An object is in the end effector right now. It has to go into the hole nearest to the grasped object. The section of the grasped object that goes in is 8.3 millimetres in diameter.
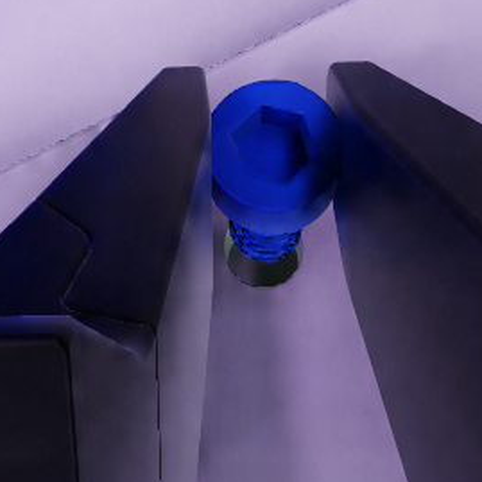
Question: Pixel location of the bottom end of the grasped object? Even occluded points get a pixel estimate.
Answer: (265,226)

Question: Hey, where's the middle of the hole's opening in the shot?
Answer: (263,247)

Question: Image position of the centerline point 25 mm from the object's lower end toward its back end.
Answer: (269,157)

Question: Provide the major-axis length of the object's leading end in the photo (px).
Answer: 74 px

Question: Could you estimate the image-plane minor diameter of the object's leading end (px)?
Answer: 71 px

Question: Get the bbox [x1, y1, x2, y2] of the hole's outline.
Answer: [225, 209, 302, 286]

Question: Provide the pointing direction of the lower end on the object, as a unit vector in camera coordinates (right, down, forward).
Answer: [0.07, 0.43, 0.90]

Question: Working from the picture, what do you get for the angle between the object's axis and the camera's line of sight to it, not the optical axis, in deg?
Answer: 15°

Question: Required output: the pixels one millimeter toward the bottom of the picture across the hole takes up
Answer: 8.7

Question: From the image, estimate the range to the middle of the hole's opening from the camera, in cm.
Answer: 13.4 cm

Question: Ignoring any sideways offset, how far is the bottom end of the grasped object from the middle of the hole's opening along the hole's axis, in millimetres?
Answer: Can't tell exactly when looking along the axis: probably 0 to 13 mm. A look from the side would settle it.

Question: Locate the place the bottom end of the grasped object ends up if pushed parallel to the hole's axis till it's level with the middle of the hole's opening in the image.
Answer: (265,231)

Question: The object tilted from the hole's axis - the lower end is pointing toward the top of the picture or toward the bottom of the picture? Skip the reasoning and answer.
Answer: down

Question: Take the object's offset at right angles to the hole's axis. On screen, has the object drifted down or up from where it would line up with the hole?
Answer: Up

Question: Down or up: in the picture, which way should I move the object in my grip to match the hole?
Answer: down
